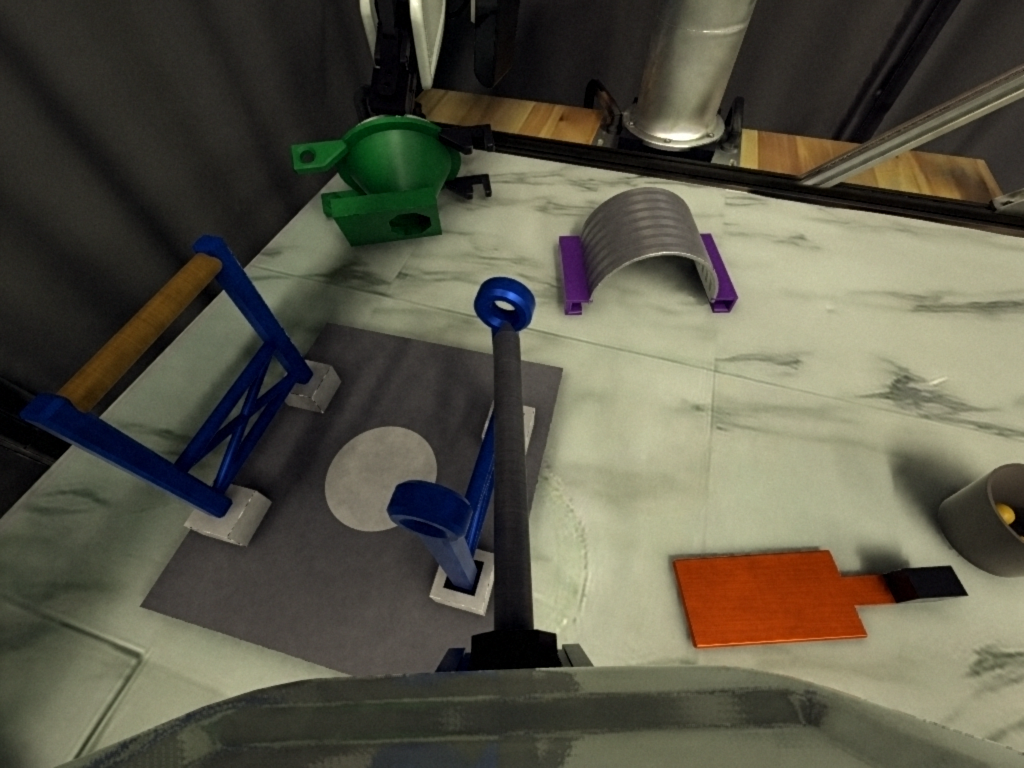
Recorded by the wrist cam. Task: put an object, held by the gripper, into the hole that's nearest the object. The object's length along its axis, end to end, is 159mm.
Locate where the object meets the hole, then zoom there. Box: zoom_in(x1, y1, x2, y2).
zoom_in(470, 280, 570, 380)
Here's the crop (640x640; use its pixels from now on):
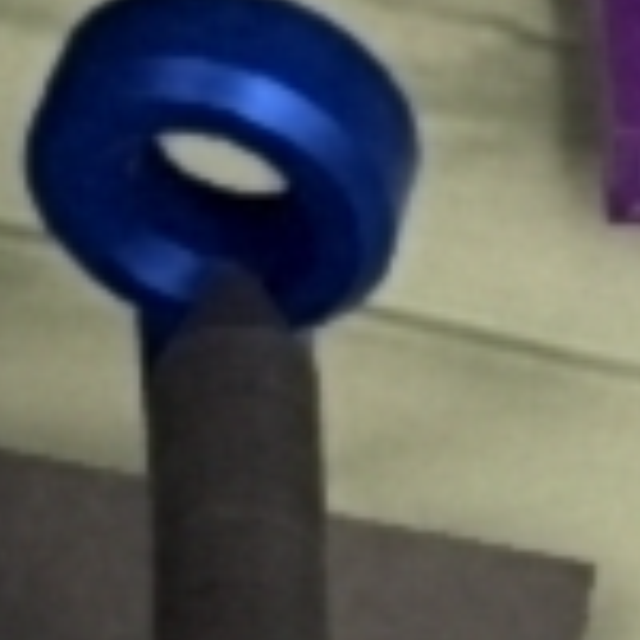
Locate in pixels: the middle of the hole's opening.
(200, 223)
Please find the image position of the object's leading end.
(233, 286)
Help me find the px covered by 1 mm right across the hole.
13.9
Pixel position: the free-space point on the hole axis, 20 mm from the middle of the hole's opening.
(124, 433)
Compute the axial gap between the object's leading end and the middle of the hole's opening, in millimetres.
1.7 mm
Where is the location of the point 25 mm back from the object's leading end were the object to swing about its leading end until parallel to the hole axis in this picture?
(140, 554)
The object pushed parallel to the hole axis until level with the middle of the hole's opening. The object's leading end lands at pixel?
(239, 269)
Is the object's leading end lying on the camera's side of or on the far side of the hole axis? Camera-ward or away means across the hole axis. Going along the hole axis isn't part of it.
Far side
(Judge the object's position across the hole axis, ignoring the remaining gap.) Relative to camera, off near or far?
Far
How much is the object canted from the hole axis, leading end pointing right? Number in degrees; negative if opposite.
-15
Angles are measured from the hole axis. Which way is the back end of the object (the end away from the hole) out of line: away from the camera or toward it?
Toward it
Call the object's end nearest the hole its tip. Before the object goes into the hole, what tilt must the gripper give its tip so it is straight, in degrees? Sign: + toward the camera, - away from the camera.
+6°
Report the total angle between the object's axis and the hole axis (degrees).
16 deg
